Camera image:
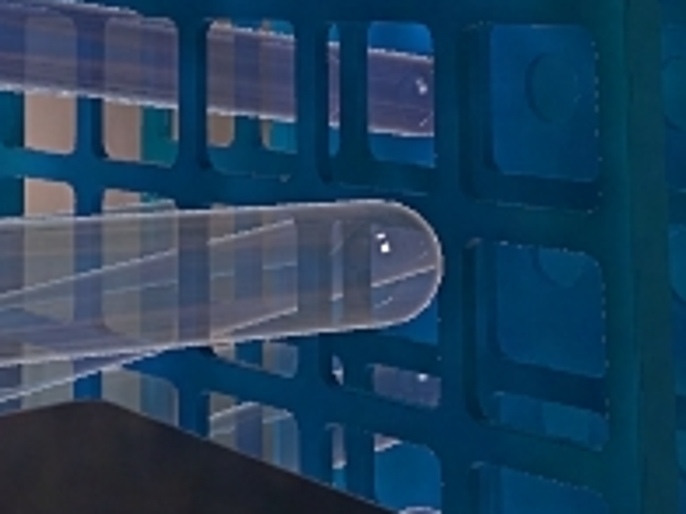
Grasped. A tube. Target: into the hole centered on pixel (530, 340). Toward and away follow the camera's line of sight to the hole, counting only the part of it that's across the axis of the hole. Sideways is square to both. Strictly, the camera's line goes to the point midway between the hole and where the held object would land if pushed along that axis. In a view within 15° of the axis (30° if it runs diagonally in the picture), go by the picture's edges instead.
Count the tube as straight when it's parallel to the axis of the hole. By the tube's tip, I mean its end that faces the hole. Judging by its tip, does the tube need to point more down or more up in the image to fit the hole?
up

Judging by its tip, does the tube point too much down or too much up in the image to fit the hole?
down

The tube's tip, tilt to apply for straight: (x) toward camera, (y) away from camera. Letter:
y

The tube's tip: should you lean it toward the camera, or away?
away

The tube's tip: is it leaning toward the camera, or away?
toward

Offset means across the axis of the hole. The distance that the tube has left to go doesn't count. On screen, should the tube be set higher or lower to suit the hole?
lower
